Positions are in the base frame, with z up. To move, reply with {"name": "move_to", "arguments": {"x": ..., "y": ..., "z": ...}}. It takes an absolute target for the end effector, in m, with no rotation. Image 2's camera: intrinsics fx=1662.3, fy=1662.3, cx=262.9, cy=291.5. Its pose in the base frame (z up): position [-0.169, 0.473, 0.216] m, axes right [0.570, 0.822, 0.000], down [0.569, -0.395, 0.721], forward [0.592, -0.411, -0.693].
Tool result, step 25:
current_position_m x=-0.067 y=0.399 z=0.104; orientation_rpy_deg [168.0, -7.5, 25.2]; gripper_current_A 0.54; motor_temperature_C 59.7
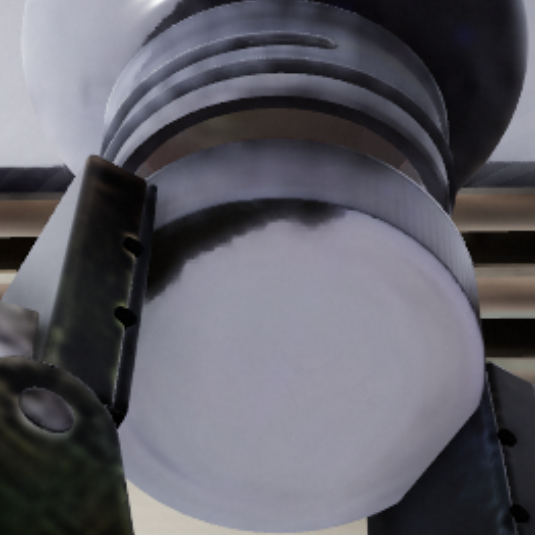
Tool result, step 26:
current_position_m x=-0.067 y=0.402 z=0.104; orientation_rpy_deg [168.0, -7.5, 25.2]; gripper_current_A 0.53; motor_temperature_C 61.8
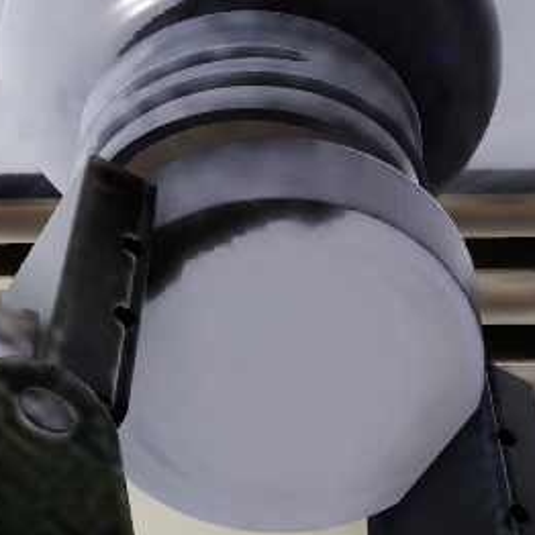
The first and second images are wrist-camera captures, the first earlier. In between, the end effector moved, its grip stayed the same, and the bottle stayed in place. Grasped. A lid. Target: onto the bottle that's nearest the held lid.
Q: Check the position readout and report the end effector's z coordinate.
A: 0.104 m

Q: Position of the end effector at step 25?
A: x=-0.067 y=0.399 z=0.104
